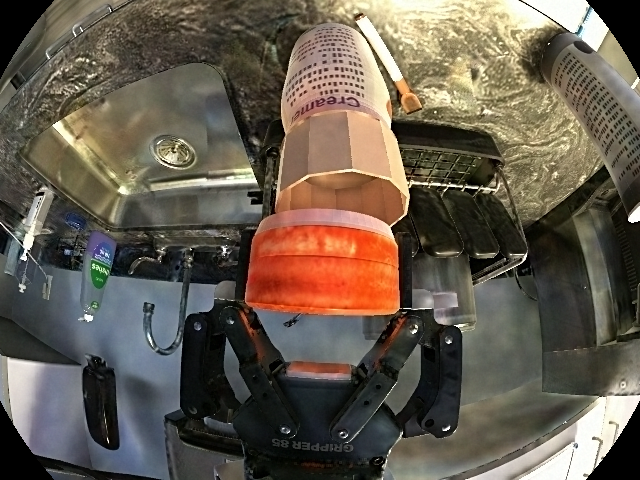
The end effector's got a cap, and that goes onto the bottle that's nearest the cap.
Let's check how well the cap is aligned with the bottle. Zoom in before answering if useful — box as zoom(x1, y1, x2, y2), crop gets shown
zoom(220, 130, 480, 390)
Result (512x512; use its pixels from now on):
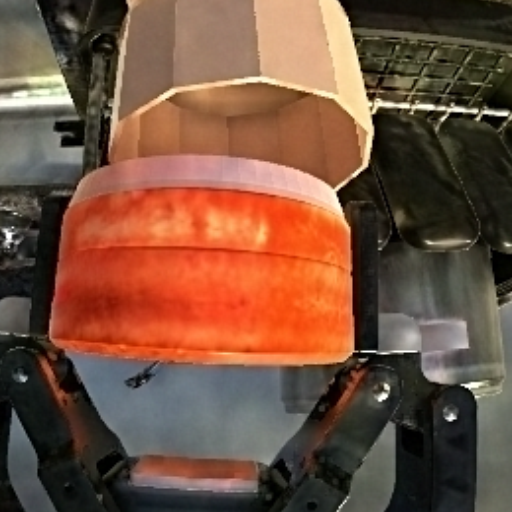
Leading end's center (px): [207, 203]
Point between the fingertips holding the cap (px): [208, 182]
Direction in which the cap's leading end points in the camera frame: [0.05, -0.97, 0.25]
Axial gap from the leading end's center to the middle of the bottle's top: 7.0 mm
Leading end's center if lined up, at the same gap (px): [242, 186]
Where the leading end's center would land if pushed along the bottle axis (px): [207, 178]
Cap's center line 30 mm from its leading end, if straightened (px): [207, 321]
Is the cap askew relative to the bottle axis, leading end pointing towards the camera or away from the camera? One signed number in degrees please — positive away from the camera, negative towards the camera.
-8
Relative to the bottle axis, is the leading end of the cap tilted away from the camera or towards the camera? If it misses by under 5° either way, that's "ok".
Towards
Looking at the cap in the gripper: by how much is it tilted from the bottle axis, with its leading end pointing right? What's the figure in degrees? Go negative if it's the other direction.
+3
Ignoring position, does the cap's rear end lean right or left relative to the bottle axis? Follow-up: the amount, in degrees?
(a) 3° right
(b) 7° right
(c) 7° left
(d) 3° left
d
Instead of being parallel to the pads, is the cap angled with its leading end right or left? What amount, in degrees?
0°
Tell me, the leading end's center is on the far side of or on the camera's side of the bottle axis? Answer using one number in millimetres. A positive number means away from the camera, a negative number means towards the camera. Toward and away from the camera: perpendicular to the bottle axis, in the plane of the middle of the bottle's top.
+9.1
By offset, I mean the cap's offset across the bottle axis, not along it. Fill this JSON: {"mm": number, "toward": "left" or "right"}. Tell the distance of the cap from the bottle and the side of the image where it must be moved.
{"mm": 8.7, "toward": "right"}
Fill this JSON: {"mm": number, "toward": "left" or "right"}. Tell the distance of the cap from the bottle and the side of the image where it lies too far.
{"mm": 8.7, "toward": "left"}
